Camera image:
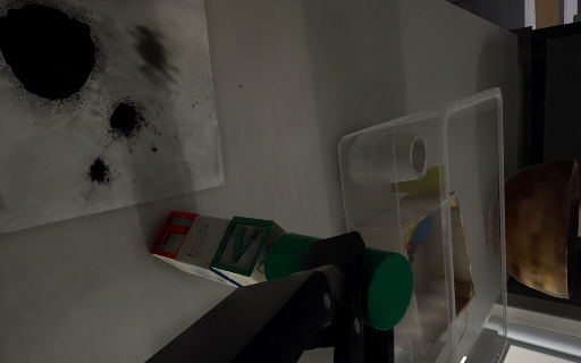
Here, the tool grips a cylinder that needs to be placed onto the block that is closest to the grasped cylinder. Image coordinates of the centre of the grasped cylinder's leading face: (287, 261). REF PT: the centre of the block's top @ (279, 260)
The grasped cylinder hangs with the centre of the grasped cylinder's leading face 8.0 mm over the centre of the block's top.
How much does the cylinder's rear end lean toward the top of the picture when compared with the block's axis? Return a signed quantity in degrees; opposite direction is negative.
-3
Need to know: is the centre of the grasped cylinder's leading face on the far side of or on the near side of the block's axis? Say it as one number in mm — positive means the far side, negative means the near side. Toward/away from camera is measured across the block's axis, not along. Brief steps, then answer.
Leading end at (287, 261), block at (279, 260)
Gap along the axis ≈ 8.0 mm
Pushed straight on, it lands at (275, 259)
Its miss has a component of 4.6 px to the near side
Scale that way ≈ 1.28 px/mm
Offset = 4.6 / 1.28 = 3.6 mm
=> -3.6
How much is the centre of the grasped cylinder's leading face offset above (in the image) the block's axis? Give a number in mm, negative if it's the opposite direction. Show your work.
Leading end at (287, 261), block at (279, 260)
Gap along the axis ≈ 8.0 mm
Pushed straight on, it lands at (275, 259)
Its miss has a component of 0.5 px toward the top of the picture
Scale that way ≈ 2.03 px/mm
Offset = 0.5 / 2.03 = 0.2 mm
=> 0.2
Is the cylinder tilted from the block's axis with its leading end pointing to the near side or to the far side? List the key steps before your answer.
Leading end at (287, 261)
50 mm back along its center line: (369, 287)
If it were straight, that would be at (381, 282)
The difference has a component of 9.5 px to the near side
At about 1.14 px/mm, that's 9.5 / 1.14 = 8.3 mm
Its rear end leans asin(8.3 / 50) = 10° that way, so its leading end points to the far side
=> far side
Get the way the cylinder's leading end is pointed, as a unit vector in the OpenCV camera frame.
[-0.64, -0.04, 0.76]
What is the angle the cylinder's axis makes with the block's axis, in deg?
10 degrees
